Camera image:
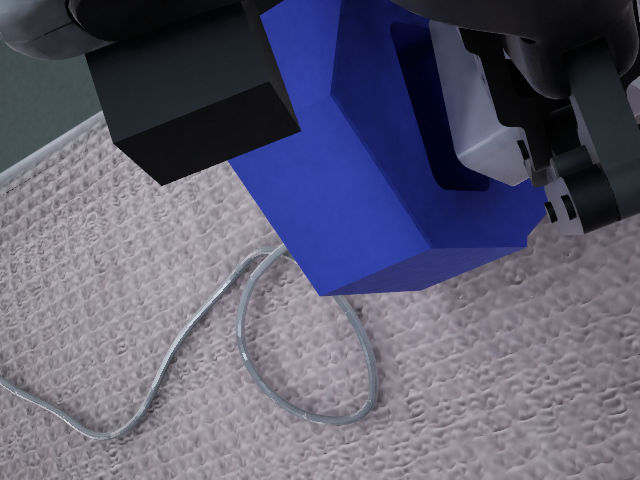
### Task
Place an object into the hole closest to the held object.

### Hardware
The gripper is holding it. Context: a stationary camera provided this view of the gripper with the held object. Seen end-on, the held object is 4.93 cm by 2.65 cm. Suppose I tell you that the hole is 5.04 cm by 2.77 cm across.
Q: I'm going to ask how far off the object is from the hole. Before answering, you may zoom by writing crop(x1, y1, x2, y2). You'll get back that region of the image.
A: crop(290, 0, 580, 290)
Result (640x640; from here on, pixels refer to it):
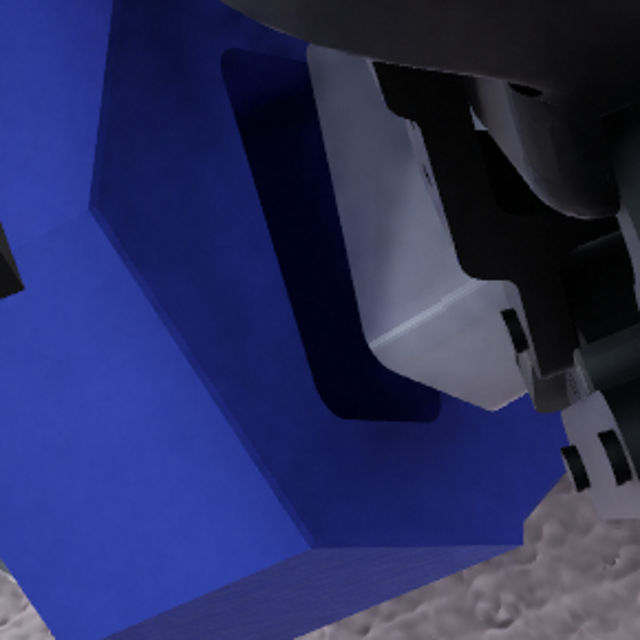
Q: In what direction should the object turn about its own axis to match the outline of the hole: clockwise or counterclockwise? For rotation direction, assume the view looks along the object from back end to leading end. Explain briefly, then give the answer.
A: Across its leading end, its midline runs from [369, 66] to [440, 391]
Matched to the hole, that would run from [336, 54] to [474, 398]
So it's rolled about 16° clockwise
So: Counterclockwise
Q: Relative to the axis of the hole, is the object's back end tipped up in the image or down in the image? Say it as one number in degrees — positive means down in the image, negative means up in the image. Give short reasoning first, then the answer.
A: Leading end at [404, 223]
10 mm back along its center line: [464, 185]
If it were straight, that would be at [467, 191]
The difference has a component of 7.5 px up in the image
At about 8.06 px/mm, that's 7.5 / 8.06 = 0.9 mm
Its back end leans asin(0.9 / 10) = 5° that way, so its leading end points down in the image
So: -5
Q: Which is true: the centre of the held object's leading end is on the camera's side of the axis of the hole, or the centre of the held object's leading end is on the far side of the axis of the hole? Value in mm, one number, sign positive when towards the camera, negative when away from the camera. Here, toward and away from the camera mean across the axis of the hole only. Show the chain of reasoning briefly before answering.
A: Leading end at [404, 223], hole at [332, 236]
Gap along the axis ≈ 8.7 mm
Pushed straight in, it lands at [350, 250]
Its miss has a component of 9.9 px away from the camera
Scale that way ≈ 3.97 px/mm
Offset = 9.9 / 3.97 = 2.5 mm
So: -2.5
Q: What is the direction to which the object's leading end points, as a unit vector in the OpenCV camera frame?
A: [-0.68, 0.42, 0.60]
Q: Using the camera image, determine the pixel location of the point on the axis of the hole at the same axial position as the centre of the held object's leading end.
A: [385, 208]
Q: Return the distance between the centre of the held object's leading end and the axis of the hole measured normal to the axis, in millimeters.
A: 3.7 mm
